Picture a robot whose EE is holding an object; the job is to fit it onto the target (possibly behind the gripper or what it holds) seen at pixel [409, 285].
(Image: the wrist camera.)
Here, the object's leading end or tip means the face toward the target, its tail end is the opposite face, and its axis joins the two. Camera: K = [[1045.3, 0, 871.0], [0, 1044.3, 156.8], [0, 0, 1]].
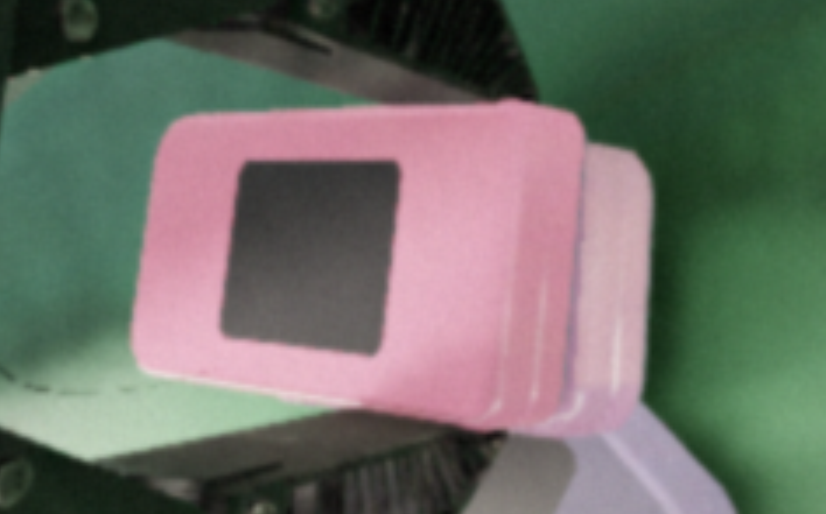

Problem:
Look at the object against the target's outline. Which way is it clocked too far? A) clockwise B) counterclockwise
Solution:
A

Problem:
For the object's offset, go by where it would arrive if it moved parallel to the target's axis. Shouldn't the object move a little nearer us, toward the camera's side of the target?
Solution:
No

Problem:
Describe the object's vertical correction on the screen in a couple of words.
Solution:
Move it down

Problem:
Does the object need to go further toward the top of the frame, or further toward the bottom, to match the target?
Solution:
Further toward the bottom

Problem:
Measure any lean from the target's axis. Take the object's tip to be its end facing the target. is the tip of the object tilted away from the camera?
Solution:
yes
